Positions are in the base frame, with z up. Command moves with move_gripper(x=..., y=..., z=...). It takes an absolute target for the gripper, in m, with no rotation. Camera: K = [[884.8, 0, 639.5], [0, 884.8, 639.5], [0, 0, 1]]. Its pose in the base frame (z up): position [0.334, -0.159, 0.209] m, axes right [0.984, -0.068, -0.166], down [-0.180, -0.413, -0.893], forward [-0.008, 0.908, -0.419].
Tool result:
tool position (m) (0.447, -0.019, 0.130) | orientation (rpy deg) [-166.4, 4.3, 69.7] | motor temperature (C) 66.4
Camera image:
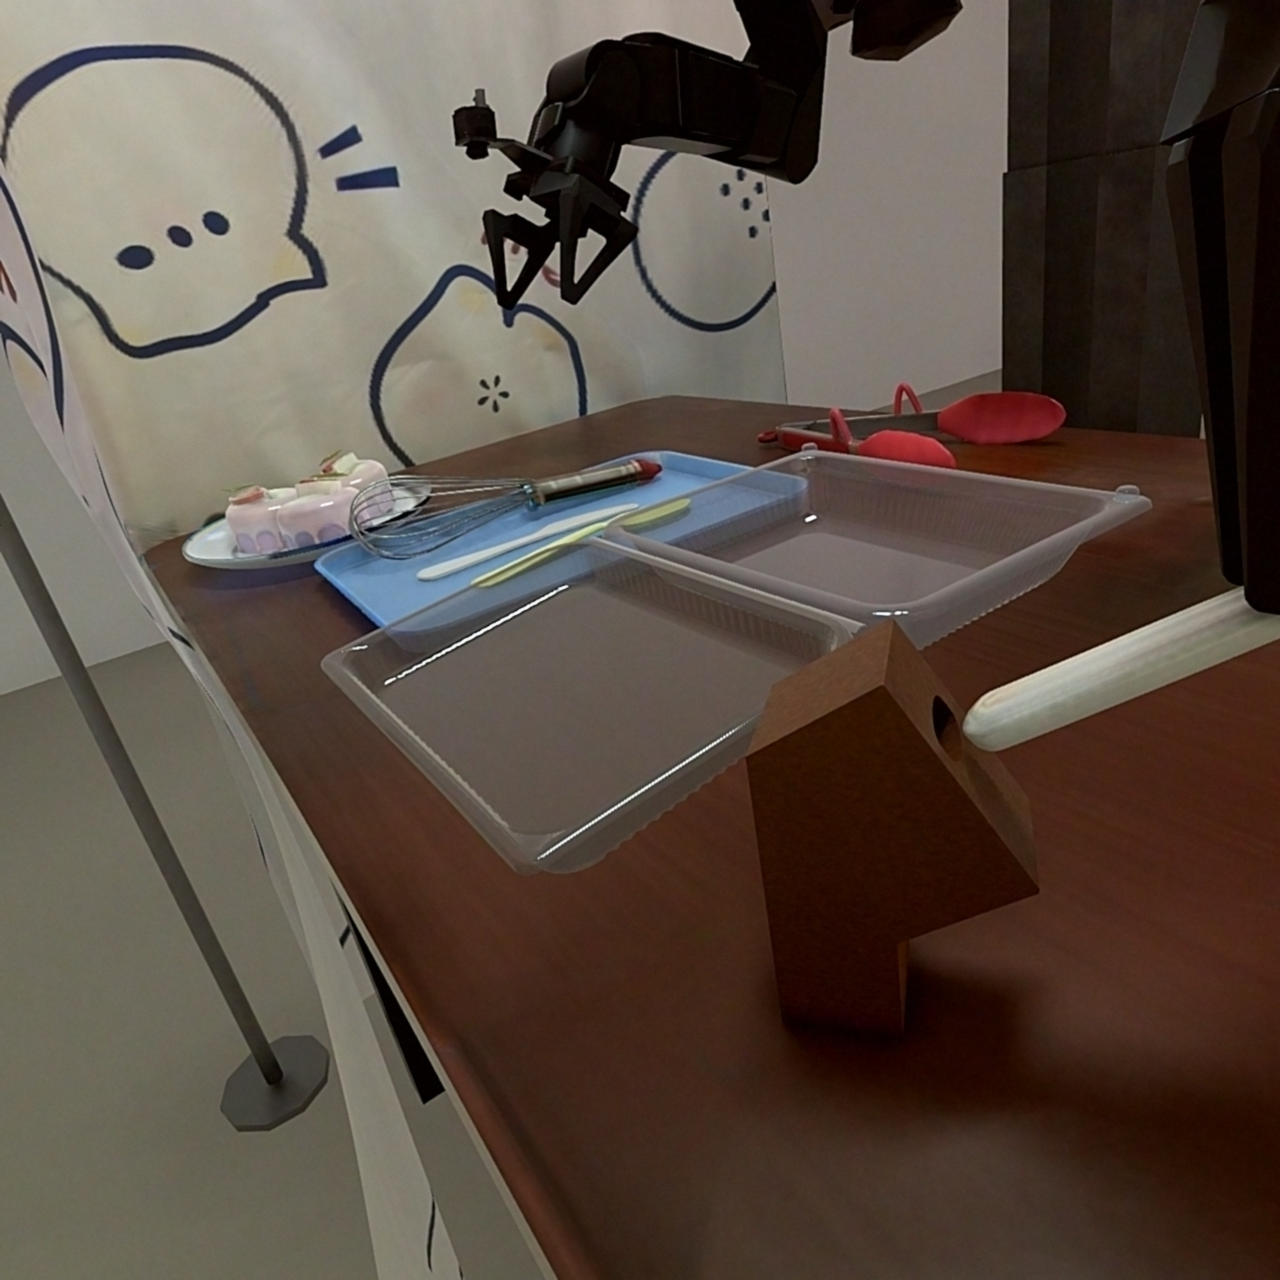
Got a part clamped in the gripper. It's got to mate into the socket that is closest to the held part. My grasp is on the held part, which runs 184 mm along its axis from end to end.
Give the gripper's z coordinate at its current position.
0.130
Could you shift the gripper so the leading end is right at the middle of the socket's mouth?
move_gripper(x=0.443, y=-0.017, z=0.131)
